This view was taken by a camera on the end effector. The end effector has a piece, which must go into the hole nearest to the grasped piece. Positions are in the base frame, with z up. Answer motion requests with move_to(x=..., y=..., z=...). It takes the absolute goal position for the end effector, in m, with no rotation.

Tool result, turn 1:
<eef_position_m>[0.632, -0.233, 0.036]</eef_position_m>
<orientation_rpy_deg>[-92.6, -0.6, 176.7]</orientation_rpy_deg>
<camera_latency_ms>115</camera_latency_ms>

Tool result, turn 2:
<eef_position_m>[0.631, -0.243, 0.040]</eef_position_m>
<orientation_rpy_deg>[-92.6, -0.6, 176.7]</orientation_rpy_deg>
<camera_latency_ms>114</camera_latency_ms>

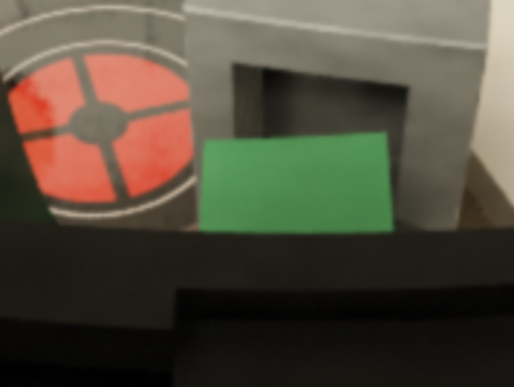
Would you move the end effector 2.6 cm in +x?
move_to(x=0.657, y=-0.243, z=0.040)
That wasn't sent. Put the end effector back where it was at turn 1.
move_to(x=0.632, y=-0.233, z=0.036)
